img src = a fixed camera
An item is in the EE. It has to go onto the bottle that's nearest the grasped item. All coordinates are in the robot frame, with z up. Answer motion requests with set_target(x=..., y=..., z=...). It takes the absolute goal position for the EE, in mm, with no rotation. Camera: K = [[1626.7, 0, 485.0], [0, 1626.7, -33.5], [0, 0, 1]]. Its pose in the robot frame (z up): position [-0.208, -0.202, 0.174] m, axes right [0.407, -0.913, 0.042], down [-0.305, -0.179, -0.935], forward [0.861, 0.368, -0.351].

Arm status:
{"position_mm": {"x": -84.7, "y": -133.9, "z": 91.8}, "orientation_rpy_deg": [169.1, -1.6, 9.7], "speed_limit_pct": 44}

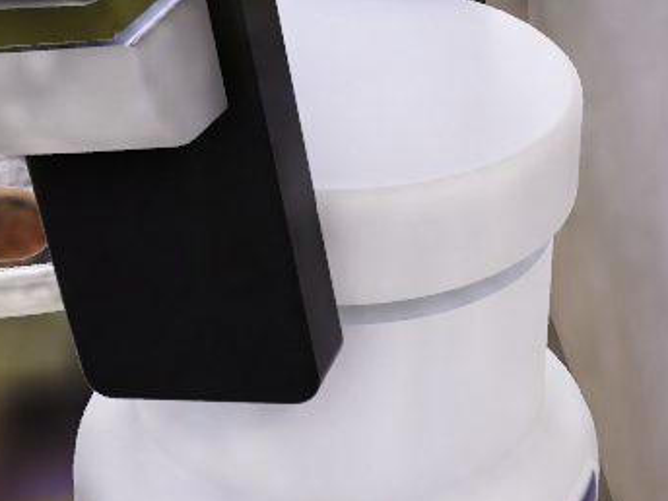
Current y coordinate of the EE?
-133.9 mm

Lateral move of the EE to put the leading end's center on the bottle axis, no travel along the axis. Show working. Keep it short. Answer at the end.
Now at {"x": -84.7, "y": -133.9, "z": 91.8}
Move by {"x": -0.9, "y": -1.4, "z": 0.0}
x: -84.7 - 0.9 = -85.6
y: -133.9 - 1.4 = -135.3
z: 91.8 + 0.0 = 91.8
Answer: set_target(x=-85.6, y=-135.3, z=91.8)
